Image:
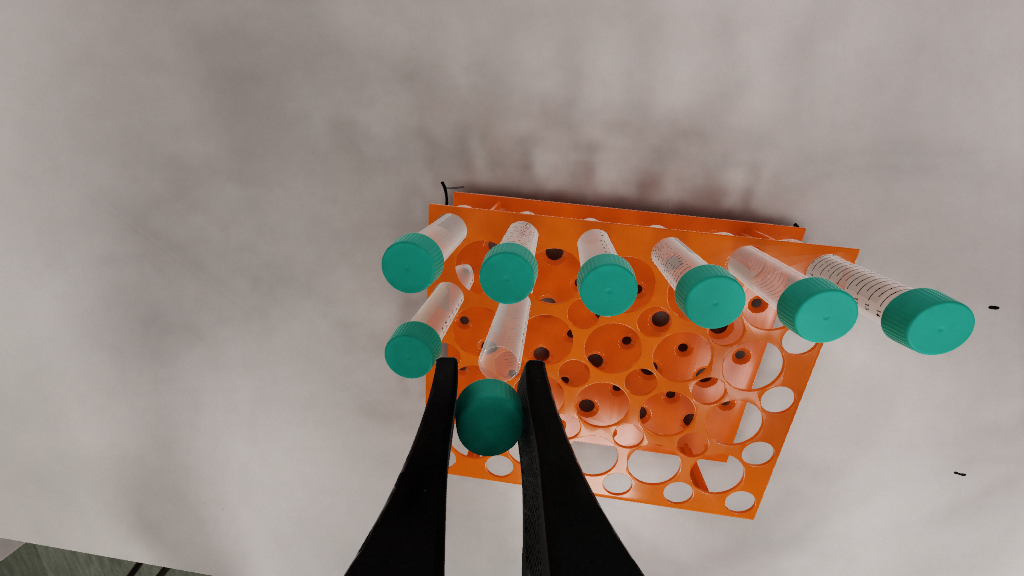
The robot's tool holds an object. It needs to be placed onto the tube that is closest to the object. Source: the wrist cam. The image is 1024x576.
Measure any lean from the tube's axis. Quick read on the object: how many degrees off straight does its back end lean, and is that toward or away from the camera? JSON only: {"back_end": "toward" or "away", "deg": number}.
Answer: {"back_end": "toward", "deg": 11.4}

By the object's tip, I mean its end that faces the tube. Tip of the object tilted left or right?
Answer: Left

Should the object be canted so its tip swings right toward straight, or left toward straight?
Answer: Right
